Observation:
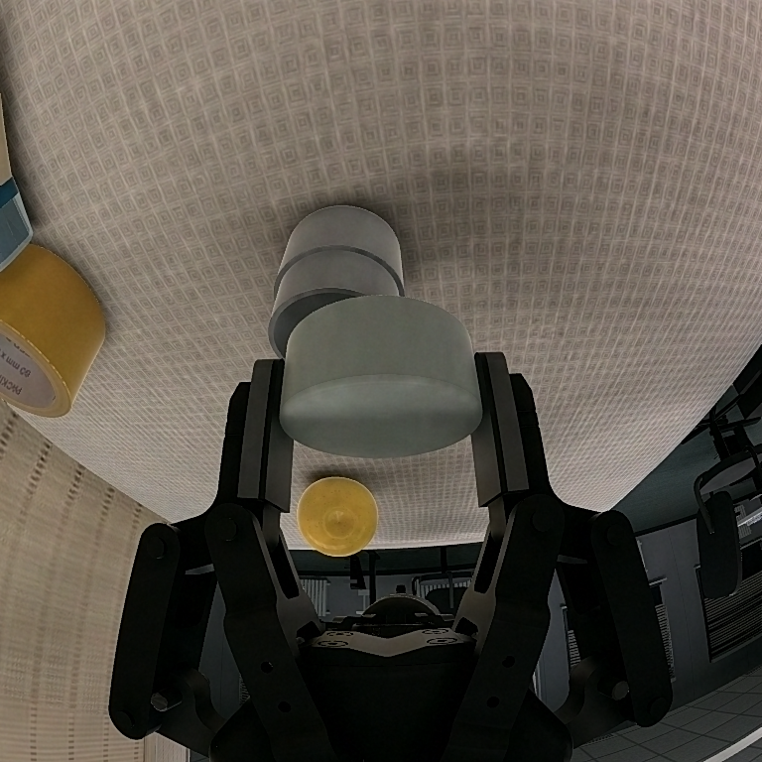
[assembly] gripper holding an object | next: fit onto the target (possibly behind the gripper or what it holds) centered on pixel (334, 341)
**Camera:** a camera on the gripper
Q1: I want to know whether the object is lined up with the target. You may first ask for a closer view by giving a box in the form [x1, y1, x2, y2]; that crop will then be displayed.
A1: [220, 130, 640, 550]
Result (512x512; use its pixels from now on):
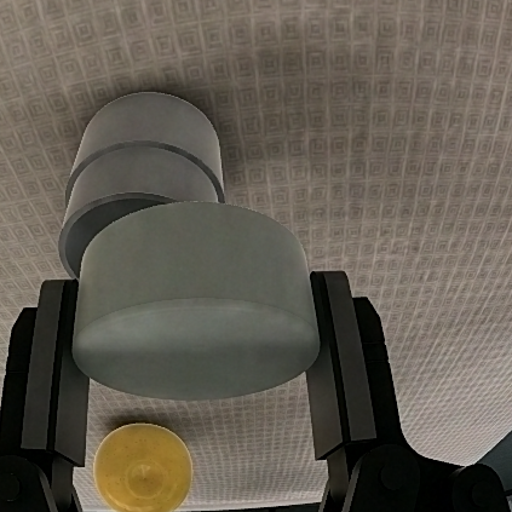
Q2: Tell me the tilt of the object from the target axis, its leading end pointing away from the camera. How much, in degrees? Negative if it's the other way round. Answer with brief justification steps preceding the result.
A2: If it were straight, the object would be seen about 48° from end-on
It's seen about 57° from end-on
Its rear end leans 57 - 48 = 9° further from the camera, so its leading end points nearer to the camera
Final answer: -9
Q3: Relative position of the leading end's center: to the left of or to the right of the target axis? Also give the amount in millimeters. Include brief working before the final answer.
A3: Leading end at [194, 275], target at [139, 257]
Gap along the axis ≈ 16.5 mm
Pushed straight on, it lands at [193, 227]
Its miss has a component of 52.7 px to the right
Scale that way ≈ 3.8 px/mm
Offset = 52.7 / 3.8 = 13.9 mm
Final answer: 13.9 mm right
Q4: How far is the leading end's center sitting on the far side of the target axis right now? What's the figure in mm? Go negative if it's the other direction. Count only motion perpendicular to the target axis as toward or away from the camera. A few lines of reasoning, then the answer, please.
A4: Leading end at [194, 275], target at [139, 257]
Gap along the axis ≈ 16.5 mm
Pushed straight on, it lands at [193, 227]
Its miss has a component of 32.8 px nearer to the camera
Scale that way ≈ 2.71 px/mm
Offset = 32.8 / 2.71 = 12.1 mm
Final answer: -12.1
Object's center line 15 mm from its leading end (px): [195, 334]
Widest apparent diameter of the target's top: 163 px
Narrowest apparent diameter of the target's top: 113 px
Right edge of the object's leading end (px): [301, 278]
